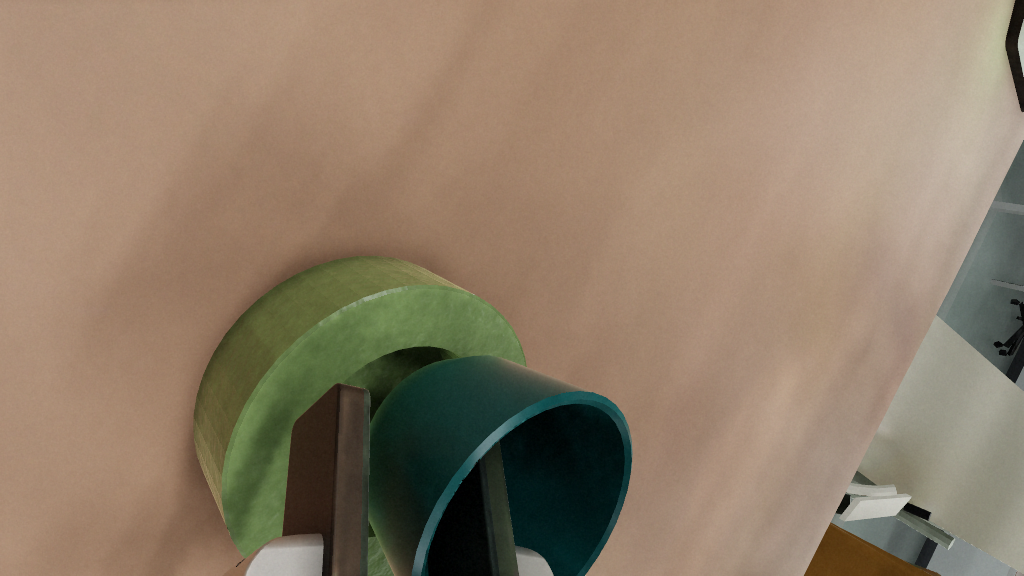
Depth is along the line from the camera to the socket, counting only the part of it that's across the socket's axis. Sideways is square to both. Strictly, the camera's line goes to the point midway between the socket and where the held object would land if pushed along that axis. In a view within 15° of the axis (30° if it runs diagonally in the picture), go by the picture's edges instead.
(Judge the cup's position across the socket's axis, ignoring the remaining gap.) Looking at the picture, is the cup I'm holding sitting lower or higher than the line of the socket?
higher
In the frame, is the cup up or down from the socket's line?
It's up from the line in the frame.
